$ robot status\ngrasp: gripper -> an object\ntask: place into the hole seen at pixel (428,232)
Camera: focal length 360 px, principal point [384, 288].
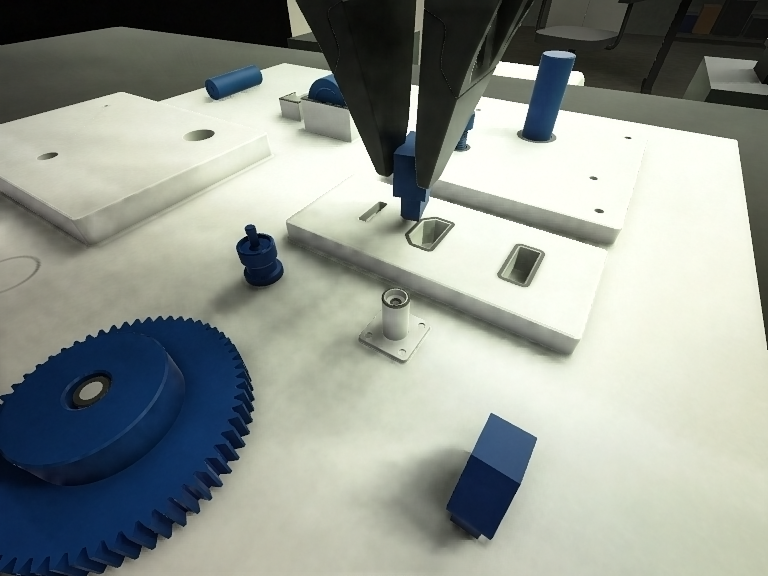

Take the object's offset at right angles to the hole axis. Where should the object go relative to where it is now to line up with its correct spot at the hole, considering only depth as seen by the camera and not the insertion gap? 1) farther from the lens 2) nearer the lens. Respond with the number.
2

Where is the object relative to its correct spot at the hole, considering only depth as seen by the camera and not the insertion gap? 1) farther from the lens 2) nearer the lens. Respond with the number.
1

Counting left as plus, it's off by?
6 mm

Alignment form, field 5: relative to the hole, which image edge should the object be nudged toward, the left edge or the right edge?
Right edge

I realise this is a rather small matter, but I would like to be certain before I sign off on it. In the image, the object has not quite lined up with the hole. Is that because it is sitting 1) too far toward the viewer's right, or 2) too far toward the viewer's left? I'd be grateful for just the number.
2
